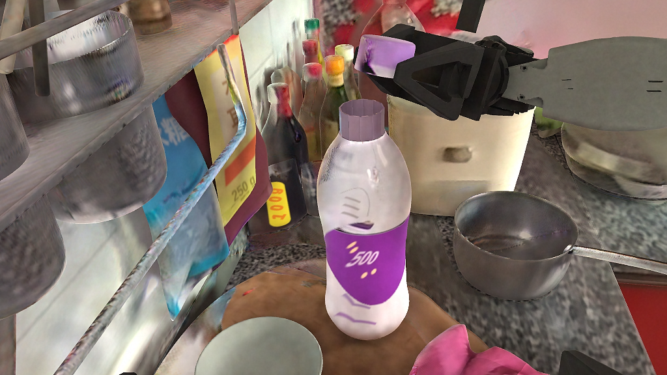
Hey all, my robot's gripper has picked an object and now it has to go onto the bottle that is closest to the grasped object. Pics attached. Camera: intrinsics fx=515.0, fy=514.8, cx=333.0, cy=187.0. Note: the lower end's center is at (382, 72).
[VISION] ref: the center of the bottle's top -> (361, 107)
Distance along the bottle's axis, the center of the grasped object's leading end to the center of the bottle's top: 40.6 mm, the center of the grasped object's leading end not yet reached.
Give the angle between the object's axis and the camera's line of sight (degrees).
82°
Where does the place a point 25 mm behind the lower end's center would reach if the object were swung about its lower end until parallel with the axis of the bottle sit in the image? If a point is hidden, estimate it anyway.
(382, 43)
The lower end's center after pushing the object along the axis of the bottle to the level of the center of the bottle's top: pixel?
(381, 116)
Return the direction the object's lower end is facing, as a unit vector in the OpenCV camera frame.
[-0.16, 0.92, 0.37]
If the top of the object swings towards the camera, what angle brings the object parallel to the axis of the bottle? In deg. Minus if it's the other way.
11
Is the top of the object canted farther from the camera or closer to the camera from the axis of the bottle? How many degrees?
farther, 11°
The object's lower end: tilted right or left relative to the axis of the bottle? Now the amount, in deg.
left, 11°
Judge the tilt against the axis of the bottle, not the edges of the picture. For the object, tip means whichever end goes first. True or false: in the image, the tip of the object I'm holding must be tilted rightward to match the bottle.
True
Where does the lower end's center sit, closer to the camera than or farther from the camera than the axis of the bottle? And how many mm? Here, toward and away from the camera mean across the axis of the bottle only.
Can't tell exactly from this view: somewhere between 27.0 mm closer and 16.0 mm closer. A closer look or another angle would help.
